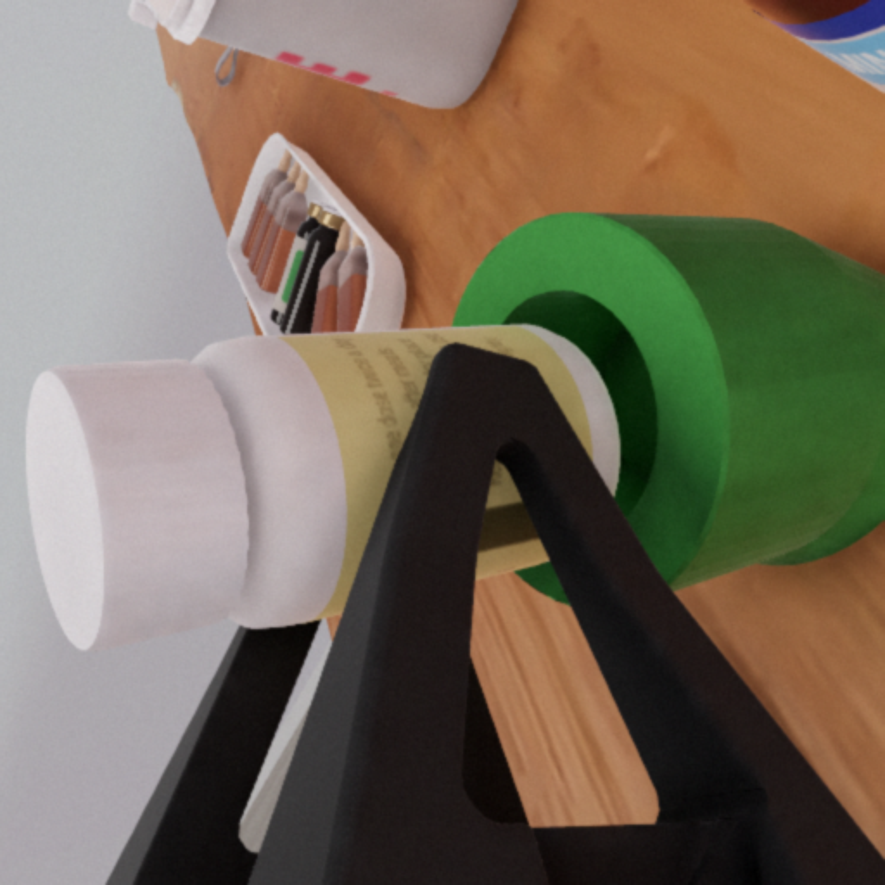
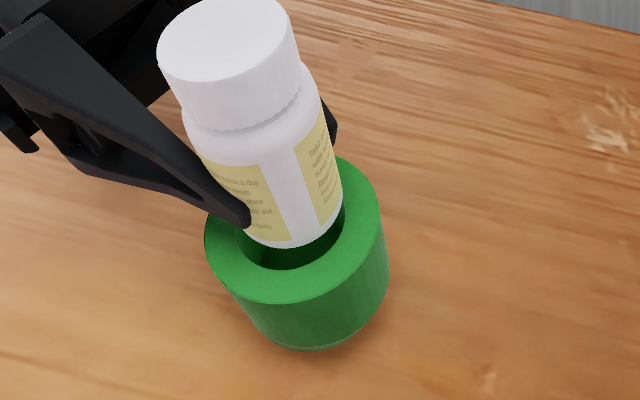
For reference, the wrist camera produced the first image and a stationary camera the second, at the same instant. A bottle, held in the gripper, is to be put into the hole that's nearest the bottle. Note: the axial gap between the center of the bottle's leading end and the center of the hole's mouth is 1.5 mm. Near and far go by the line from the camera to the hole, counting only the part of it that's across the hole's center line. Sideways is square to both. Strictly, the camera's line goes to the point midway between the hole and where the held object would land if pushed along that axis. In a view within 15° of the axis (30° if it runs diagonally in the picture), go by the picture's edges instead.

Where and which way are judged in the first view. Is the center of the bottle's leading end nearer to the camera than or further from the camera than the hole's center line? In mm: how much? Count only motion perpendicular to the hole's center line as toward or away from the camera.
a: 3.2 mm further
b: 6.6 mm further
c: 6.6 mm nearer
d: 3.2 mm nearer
a
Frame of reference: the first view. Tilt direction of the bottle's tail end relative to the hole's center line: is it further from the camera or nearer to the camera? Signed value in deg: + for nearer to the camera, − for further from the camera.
-1
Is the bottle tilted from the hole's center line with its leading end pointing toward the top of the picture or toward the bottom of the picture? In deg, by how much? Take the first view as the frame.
Down, 1°
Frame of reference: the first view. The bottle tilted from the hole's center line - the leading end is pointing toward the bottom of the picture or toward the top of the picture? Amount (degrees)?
Down, 1°
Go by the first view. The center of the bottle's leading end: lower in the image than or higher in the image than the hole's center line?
Lower
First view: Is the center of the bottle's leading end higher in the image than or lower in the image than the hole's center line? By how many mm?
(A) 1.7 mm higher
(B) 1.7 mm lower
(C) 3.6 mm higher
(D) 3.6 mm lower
D
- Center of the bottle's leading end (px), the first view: (542, 440)
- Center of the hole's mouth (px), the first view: (559, 415)
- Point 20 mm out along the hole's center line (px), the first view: (461, 430)
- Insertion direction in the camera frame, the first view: [0.80, -0.12, 0.59]
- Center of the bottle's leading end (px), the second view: (291, 205)
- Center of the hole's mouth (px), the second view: (289, 219)
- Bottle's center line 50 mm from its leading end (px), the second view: (250, 106)
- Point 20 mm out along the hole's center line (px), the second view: (273, 186)
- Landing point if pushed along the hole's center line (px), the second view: (292, 207)
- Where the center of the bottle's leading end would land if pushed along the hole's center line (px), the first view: (549, 439)
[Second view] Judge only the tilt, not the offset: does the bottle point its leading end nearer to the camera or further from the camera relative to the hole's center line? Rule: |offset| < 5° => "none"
none
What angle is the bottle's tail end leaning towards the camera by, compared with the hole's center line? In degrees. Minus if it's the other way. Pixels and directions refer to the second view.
1
